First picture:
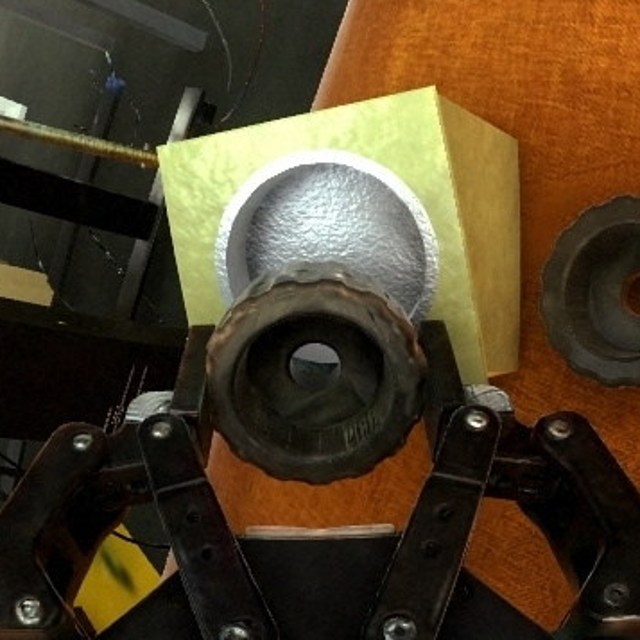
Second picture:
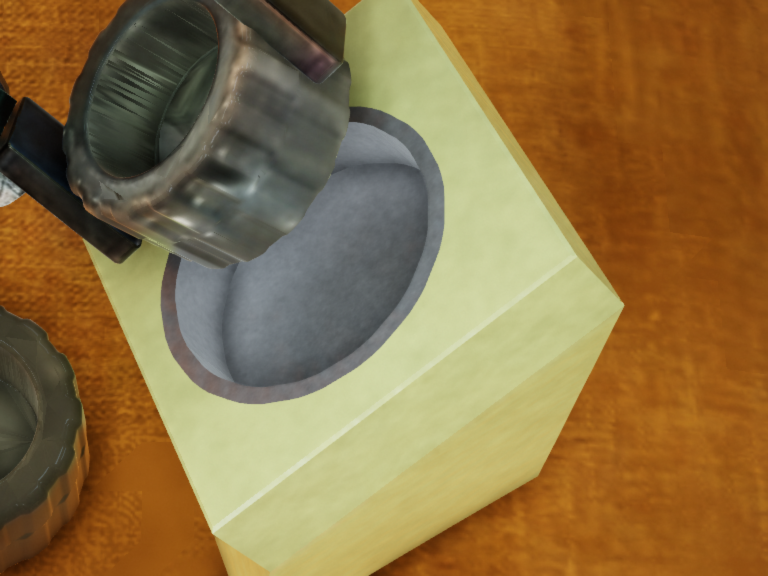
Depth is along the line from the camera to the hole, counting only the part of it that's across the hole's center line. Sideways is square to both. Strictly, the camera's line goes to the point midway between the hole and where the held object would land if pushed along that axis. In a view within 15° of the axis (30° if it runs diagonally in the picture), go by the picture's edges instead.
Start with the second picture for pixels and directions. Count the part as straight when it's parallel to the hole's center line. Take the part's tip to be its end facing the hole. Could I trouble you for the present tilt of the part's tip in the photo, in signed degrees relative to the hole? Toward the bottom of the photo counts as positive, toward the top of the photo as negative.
-11°
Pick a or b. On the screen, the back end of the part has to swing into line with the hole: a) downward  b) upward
b
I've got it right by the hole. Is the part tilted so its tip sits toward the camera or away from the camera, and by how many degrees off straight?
Tip toward the camera, 6°
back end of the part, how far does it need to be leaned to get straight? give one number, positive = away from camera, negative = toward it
-6°
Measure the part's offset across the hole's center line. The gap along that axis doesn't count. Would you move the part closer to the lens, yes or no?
Yes
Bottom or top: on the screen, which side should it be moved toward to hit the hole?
bottom
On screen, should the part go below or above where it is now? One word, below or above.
below
